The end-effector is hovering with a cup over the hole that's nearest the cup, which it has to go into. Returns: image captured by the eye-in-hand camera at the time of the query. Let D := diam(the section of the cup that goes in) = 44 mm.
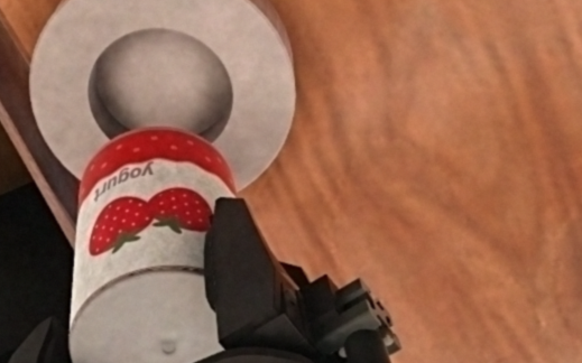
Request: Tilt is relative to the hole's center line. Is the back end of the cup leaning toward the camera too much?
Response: No

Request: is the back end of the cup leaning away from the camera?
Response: yes

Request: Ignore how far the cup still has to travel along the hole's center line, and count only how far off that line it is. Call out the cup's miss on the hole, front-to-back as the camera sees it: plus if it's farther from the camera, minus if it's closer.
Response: +14.1 mm

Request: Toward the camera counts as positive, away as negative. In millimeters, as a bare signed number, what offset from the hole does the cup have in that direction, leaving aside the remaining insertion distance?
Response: -14.1

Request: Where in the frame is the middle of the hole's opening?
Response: [159, 96]

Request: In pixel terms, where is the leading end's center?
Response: [156, 190]

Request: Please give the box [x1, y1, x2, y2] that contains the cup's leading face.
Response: [80, 125, 232, 250]

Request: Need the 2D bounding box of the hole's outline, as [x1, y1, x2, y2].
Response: [87, 28, 232, 160]

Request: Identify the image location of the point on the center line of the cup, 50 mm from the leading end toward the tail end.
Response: [166, 316]

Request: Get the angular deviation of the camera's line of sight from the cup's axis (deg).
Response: 36°

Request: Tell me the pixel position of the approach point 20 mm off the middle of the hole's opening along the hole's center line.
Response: [152, 125]

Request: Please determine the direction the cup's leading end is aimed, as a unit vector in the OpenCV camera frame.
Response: [-0.03, -0.47, 0.88]

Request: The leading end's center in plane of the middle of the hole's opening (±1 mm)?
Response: No

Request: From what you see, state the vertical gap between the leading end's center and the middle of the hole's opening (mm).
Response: 31.2 mm

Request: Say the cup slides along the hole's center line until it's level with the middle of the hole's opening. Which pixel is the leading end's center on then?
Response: [167, 139]
